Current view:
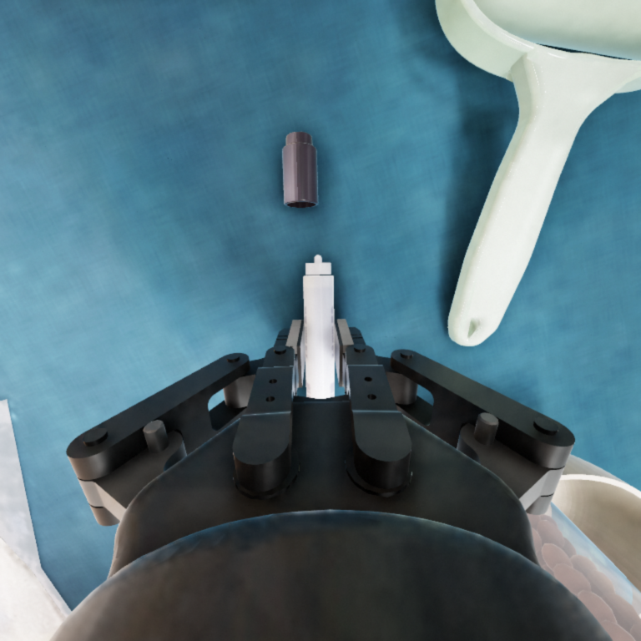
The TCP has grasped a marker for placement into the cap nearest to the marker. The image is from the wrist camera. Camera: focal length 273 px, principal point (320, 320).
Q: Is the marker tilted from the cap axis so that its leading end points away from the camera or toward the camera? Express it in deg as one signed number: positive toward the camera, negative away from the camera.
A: -2

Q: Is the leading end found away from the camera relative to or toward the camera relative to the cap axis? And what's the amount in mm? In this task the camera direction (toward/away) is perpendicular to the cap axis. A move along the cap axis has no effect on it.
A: Hard to tell from this view: probably between 11.0 mm toward and 0.0 mm. A closer look or another angle would help.

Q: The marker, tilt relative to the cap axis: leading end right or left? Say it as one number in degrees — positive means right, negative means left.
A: 0

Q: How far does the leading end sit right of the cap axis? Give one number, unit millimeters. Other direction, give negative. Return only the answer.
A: 8.2

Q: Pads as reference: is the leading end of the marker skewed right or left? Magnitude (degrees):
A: 0°

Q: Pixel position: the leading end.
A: (318, 254)

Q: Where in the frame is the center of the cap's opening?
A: (301, 204)

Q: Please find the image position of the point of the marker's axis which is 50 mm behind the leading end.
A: (319, 344)

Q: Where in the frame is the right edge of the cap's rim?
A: (315, 204)

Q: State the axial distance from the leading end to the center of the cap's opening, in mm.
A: 25.9 mm

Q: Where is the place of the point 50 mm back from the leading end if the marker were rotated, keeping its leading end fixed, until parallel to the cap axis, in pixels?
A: (319, 343)

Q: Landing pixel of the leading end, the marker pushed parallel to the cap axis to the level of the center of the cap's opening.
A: (316, 203)
